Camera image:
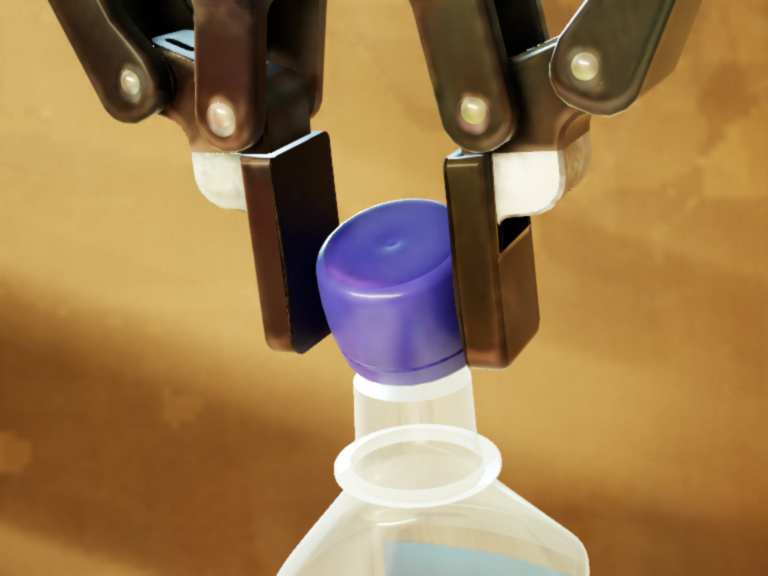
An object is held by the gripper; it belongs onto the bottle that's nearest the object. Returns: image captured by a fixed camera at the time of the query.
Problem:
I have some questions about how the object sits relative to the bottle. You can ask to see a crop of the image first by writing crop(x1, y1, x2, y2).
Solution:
crop(260, 180, 580, 500)
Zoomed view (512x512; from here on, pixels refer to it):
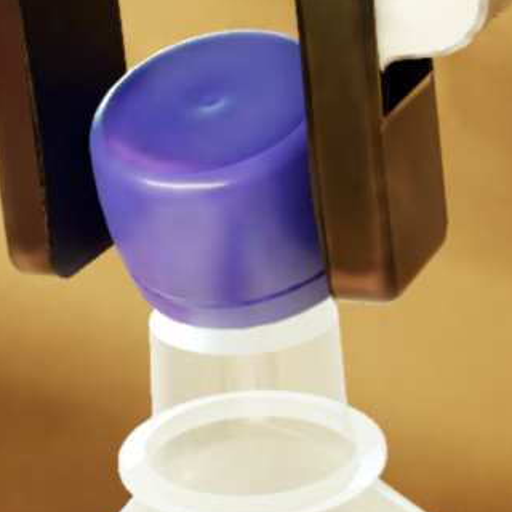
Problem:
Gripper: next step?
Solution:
Swing the object's top 10° to the right and 20° further from the camera, pivoting on its leading end. Shift the object 1.9 mm to the left. Then slide it straight on.
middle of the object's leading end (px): (254, 244)
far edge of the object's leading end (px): (241, 167)
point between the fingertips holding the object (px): (223, 266)
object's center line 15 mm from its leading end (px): (225, 148)
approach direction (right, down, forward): [0.07, 0.94, 0.32]
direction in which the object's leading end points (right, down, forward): [0.24, 0.75, 0.61]
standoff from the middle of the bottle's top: 9.3 mm
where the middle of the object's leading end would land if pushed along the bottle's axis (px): (259, 316)
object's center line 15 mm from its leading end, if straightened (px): (247, 124)
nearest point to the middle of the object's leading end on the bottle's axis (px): (238, 243)
